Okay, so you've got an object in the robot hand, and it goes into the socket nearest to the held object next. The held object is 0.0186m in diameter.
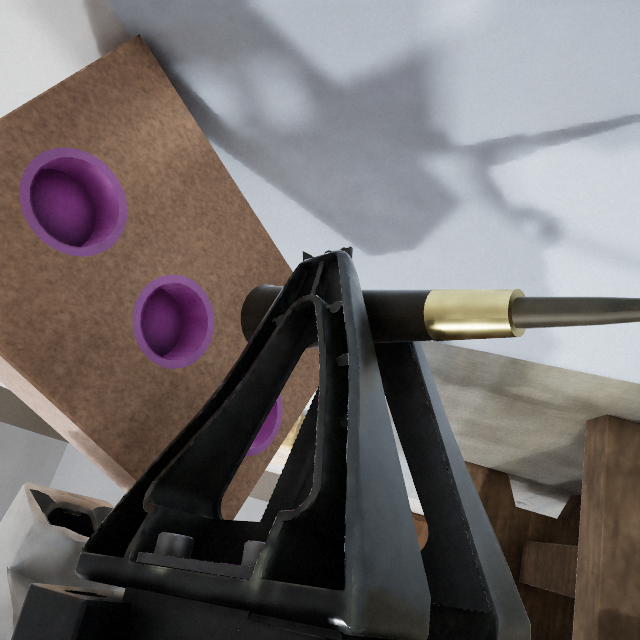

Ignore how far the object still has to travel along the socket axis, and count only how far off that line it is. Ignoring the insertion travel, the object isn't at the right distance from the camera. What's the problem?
It's too far from the camera.

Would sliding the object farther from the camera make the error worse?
Yes
